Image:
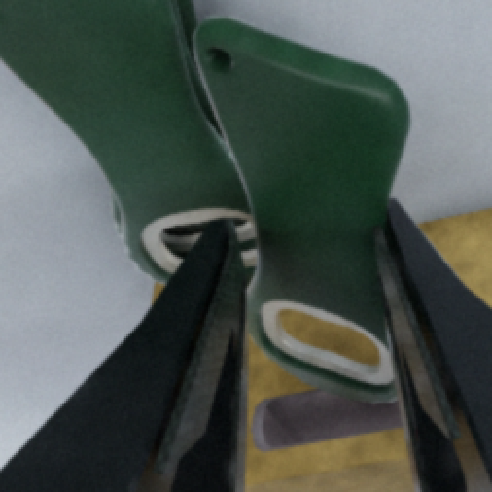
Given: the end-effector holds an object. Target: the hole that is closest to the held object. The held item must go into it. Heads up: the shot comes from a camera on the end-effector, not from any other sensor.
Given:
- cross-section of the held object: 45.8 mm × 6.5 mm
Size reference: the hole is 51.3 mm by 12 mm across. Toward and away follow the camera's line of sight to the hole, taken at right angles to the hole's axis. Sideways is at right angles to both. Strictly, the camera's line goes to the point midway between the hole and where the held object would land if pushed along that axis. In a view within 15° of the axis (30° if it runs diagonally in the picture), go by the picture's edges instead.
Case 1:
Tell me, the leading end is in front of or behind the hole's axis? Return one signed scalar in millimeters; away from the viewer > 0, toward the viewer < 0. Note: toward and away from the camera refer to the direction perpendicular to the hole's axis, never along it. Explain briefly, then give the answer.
Leading end at (334, 387), hole at (354, 408)
Gap along the axis ≈ 8.1 mm
Pushed straight in, it lands at (341, 398)
Its miss has a component of 15.6 px away from the viewer
Scale that way ≈ 3.73 px/mm
Offset = 15.6 / 3.73 = 4.2 mm
Answer: +4.2

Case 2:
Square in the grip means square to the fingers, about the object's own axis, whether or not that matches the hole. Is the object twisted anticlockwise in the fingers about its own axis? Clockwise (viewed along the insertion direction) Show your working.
Across its leading end, its midline runs from (308, 377) to (361, 396)
Square in the fingers, that would run from (306, 390) to (362, 383)
So it's rolled about 25° clockwise
Answer: No

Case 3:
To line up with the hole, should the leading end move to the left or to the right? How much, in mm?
Right, 1.7 mm

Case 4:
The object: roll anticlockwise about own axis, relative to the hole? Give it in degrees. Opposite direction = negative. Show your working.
Across its leading end, its midline runs from (308, 377) to (361, 396)
Matched to the hole, that would run from (306, 390) to (362, 383)
So it's rolled about 25° clockwise
Answer: -25
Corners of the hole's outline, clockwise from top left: (262, 402), (443, 368), (454, 415), (262, 449)
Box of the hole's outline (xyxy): [262, 368, 454, 449]
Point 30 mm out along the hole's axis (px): (327, 361)
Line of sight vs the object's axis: 27 deg
